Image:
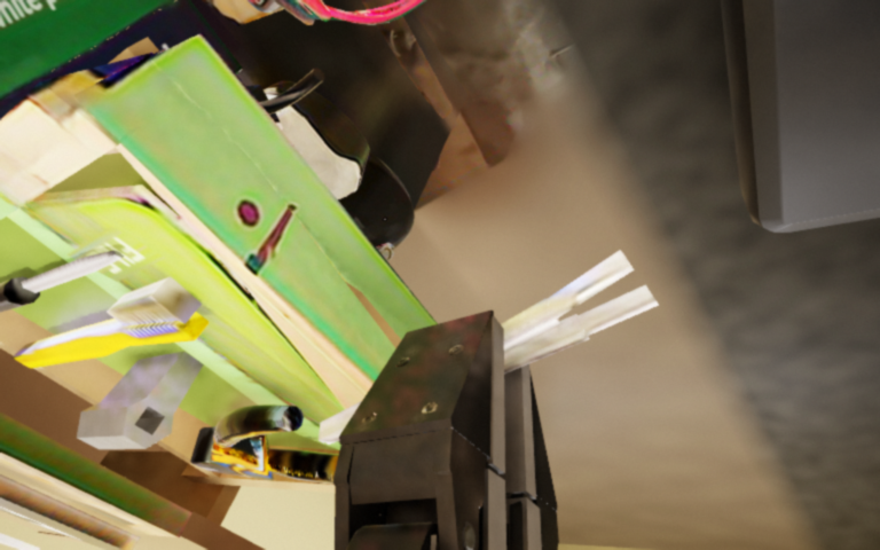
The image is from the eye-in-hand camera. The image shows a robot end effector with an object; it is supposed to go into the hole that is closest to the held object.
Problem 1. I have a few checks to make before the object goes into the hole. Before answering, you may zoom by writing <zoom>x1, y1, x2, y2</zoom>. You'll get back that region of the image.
<zoom>80, 220, 410, 550</zoom>
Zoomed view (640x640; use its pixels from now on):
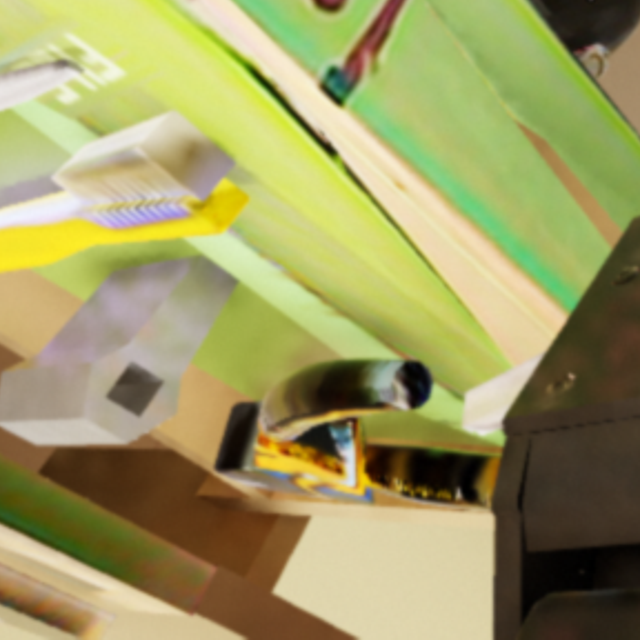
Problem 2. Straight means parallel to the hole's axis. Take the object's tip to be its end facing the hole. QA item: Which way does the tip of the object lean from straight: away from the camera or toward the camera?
The tip leans 8.6° toward the camera.
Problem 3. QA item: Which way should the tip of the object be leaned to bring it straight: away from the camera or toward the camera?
The tip should be leaned 8.6° away from the camera.
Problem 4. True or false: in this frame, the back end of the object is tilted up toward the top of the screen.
True
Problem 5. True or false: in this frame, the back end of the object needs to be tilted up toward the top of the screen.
False
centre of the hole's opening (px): (135, 389)
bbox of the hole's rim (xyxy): [105, 360, 164, 417]
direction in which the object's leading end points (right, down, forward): [-0.84, 0.46, 0.28]
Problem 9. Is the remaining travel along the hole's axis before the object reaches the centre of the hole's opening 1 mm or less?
no
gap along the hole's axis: 100 mm
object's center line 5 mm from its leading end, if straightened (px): (495, 414)
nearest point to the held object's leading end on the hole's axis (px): (466, 365)
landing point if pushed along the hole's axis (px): (138, 425)
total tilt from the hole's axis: 20.4°
